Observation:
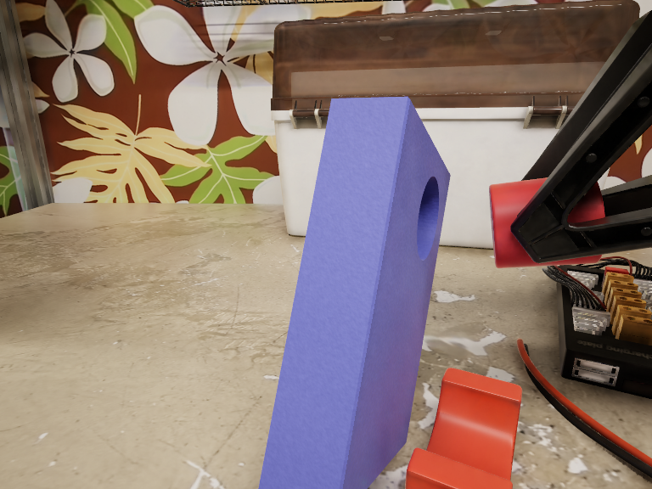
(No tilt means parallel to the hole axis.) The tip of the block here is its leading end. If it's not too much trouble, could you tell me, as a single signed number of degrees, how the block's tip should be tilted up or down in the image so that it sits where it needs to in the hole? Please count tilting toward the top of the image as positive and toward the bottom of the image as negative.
+12°
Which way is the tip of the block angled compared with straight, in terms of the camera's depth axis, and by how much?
Toward the camera, 6°
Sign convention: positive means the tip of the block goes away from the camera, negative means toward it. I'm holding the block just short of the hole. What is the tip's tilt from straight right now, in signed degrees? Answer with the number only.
-6
